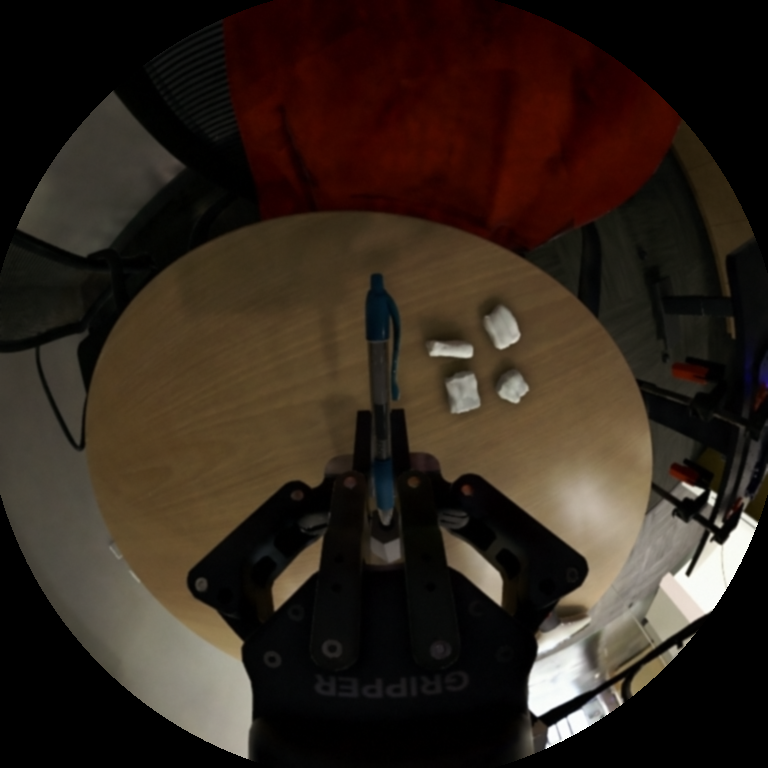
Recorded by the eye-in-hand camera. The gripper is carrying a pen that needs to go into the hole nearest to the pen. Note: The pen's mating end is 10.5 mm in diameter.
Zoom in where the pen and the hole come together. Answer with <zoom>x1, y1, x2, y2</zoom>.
<zoom>340, 470, 440, 570</zoom>
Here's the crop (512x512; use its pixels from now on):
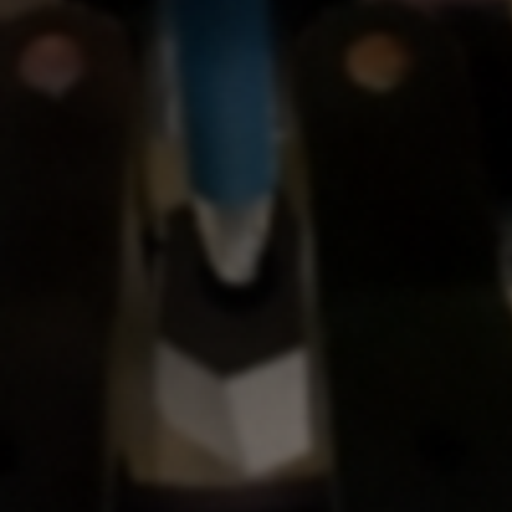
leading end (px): (236, 272)
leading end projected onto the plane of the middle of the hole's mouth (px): (243, 307)
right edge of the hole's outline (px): (282, 265)
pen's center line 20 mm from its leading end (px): (232, 160)
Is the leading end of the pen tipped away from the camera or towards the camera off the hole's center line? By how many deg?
14 degrees towards
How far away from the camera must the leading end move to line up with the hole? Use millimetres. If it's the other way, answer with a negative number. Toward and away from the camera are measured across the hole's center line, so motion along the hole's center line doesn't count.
4.9
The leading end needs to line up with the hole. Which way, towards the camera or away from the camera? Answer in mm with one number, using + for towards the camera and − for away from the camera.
-4.9
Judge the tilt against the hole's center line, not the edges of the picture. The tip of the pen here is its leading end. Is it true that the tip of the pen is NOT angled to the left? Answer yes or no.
no
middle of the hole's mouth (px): (239, 274)
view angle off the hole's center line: 26 degrees
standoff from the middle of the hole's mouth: 10.8 mm
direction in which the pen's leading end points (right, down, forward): [0.03, 0.94, 0.35]
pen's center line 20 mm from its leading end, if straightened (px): (220, 196)
